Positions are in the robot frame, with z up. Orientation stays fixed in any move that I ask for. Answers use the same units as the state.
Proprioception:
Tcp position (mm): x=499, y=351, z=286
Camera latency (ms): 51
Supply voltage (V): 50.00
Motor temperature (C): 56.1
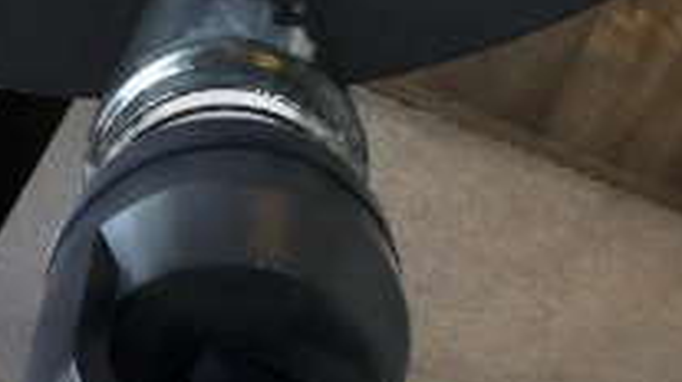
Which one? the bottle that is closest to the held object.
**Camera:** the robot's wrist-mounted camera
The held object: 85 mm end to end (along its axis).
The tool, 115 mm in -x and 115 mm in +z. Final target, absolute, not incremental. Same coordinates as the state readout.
x=384, y=351, z=401

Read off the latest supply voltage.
50.00 V

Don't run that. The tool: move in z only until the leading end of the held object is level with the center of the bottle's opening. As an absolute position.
x=499, y=351, z=273
